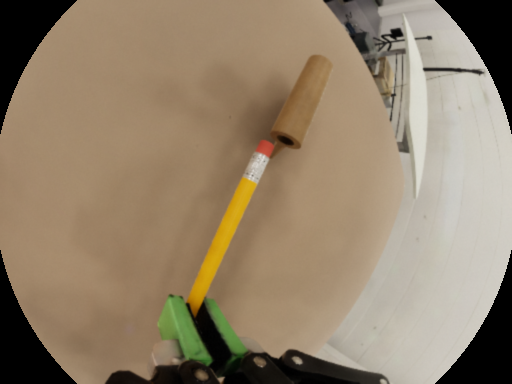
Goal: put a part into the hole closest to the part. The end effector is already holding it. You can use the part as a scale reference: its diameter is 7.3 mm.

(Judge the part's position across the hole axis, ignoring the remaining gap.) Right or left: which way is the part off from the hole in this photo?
It's off to the left.
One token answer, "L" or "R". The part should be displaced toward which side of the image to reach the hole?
R
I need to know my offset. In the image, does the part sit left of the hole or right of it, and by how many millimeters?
Left of it, 7 mm
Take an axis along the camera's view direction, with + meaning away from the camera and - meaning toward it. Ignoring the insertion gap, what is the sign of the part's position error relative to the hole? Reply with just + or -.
-
